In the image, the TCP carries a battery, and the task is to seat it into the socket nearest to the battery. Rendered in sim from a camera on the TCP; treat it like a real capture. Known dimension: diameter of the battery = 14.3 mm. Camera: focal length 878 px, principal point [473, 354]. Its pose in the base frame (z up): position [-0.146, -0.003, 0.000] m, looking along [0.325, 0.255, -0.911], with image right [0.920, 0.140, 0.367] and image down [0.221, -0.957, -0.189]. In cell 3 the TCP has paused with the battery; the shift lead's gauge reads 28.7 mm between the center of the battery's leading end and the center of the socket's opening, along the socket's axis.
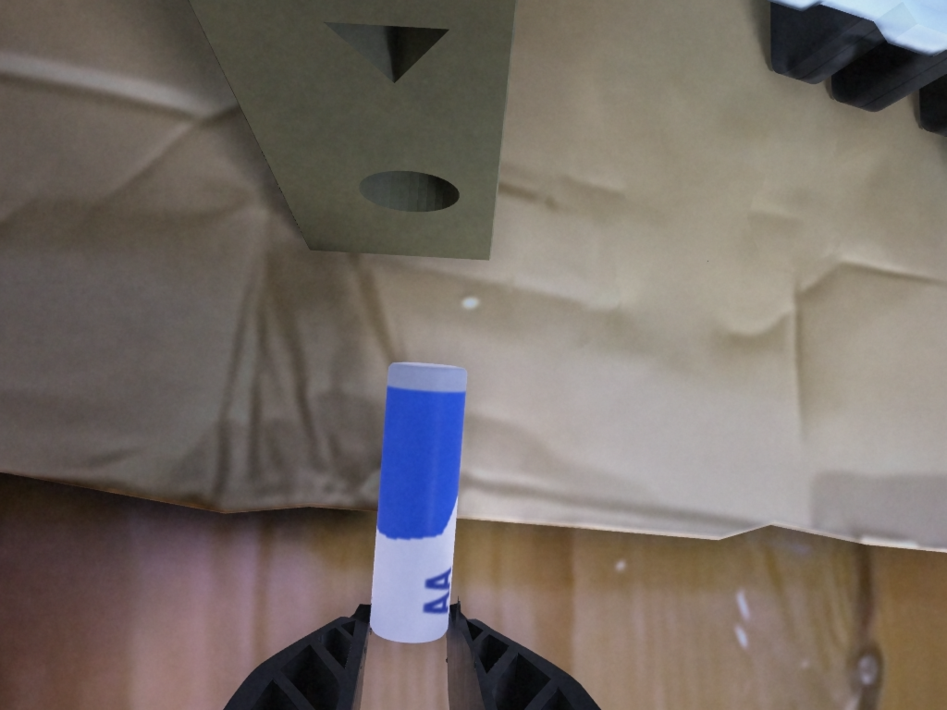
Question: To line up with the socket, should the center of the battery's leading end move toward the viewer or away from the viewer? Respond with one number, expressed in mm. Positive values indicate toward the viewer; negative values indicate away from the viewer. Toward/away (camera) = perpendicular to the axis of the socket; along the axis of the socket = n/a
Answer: +10.4
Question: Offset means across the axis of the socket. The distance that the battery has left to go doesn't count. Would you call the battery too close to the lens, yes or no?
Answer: No
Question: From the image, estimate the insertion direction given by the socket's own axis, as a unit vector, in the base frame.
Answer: [-0.09, 1.00, 0.00]
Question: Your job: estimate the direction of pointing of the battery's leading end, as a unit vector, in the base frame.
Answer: [-0.16, 0.96, 0.24]
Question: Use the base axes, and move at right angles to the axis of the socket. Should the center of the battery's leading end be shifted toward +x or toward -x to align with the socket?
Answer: -x
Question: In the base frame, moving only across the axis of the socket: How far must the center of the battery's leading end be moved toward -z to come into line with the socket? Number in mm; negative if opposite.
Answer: -8.4
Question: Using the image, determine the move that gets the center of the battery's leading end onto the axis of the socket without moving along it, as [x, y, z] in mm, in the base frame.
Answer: [-8.4, -0.8, 8.4]
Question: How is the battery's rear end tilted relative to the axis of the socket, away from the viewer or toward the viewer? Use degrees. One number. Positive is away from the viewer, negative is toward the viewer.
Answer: +15
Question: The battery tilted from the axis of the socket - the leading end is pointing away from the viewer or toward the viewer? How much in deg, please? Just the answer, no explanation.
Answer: Toward, 15°
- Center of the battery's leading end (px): [428, 364]
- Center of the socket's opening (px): [409, 192]
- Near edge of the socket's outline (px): [409, 171]
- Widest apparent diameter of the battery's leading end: 79 px
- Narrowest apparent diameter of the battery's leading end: 4 px
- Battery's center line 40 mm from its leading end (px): [412, 581]
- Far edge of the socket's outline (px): [408, 211]
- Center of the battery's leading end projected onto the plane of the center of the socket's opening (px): [438, 216]
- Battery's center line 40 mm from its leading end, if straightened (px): [413, 591]
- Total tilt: 15°
